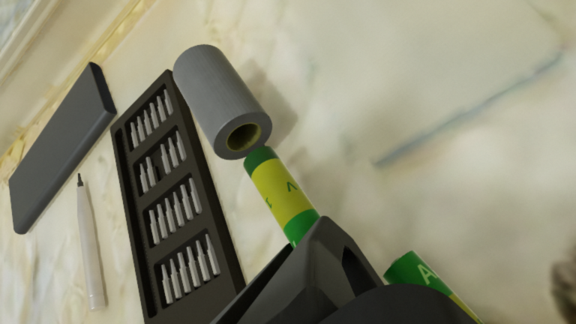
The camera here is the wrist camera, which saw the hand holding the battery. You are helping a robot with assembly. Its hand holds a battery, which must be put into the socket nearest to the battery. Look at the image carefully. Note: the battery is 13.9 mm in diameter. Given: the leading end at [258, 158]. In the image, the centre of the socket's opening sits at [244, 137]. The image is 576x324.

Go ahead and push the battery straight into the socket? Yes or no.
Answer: Yes. It's lined up and straight, so push it straight in.
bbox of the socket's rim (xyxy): [227, 123, 260, 150]
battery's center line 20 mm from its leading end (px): [283, 195]
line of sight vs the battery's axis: 56°
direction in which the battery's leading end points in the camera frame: [-0.50, -0.70, 0.52]
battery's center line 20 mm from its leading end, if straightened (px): [283, 196]
